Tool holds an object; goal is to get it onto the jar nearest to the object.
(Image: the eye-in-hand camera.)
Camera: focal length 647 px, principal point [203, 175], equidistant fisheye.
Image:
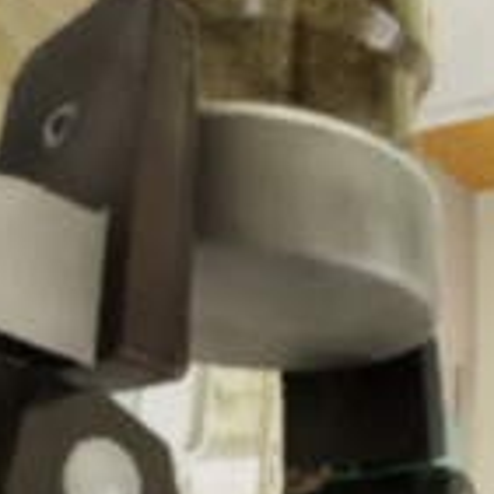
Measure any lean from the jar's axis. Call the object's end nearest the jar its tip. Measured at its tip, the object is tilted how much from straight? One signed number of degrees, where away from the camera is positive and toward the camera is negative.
+10°
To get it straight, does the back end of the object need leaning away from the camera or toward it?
Away from the camera
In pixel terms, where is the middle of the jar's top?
[255, 172]
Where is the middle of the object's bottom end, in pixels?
[245, 215]
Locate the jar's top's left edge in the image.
[96, 159]
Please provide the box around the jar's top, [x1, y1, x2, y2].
[97, 99, 419, 219]
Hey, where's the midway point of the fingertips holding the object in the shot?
[247, 134]
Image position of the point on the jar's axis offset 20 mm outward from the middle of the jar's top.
[240, 338]
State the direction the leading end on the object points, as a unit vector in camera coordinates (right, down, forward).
[0.11, -0.86, 0.49]
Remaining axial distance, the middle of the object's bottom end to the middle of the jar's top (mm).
6 mm
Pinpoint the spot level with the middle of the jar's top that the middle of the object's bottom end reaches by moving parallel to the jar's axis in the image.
[249, 170]
